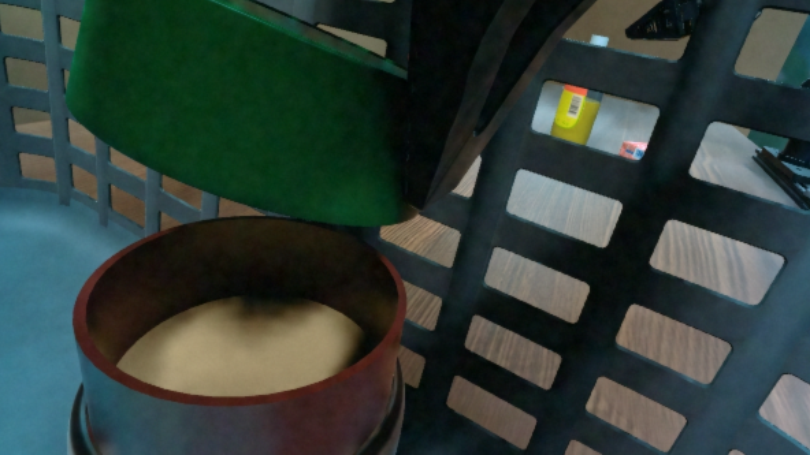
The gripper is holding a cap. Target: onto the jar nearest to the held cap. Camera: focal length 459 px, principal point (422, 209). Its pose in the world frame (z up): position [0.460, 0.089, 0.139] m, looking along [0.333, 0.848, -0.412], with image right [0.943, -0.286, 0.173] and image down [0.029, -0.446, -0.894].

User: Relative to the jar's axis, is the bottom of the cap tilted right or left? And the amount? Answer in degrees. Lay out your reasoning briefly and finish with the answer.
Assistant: Bottom at (270, 144)
20 mm back along its center line: (301, 48)
If it were straight, that would be at (274, 41)
The difference has a component of 28.0 px right
At about 5.57 px/mm, that's 28.0 / 5.57 = 5.0 mm
Its top leans asin(5.0 / 20) = 14° that way, so its bottom points left
Answer: left, 14°
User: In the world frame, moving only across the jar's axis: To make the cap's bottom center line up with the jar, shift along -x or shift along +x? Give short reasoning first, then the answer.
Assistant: Move right ≈ -1.2 mm, along [1.00, -0.01, 0.00]
Move farther from the camera ≈ -14.9 mm, along [0.01, 1.00, 0.00]
x: -1.2 × 1.0 + -14.9 × 0.01 = -1.3 mm
Answer: -x
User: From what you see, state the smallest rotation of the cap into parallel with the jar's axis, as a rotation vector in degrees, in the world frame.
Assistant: [2, -15, 0]
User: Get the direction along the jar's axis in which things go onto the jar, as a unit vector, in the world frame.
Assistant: [0.00, 0.00, -1.00]
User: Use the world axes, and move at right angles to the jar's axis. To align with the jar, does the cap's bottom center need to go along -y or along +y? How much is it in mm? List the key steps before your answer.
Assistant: Move right ≈ -1.2 mm, along [1.00, -0.01, 0.00]
Move farther from the camera ≈ -14.9 mm, along [0.01, 1.00, 0.00]
y: -1.2 × -0.01 + -14.9 × 1.0 = -14.9 mm
Answer: -y, 14.9 mm
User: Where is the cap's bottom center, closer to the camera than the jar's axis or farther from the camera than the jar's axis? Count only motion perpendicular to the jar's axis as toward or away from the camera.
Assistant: farther
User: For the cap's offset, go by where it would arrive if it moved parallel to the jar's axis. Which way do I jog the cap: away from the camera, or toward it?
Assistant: toward
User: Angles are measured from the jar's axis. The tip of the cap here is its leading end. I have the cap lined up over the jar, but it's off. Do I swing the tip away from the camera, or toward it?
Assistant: Away from the camera.
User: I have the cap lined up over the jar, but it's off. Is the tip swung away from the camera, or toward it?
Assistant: Toward the camera.
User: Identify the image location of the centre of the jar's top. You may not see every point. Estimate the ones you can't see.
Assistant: (259, 284)
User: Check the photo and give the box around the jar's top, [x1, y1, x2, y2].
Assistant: [71, 215, 407, 406]
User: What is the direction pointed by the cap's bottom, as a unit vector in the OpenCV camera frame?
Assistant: [-0.40, 0.87, 0.29]
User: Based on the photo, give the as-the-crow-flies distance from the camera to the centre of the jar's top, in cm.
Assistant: 9.7 cm
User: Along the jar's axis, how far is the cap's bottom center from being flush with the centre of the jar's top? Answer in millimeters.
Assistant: 24.1 mm
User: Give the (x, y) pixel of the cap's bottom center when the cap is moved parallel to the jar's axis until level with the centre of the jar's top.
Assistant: (266, 245)
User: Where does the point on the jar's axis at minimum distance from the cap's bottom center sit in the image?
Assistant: (262, 170)
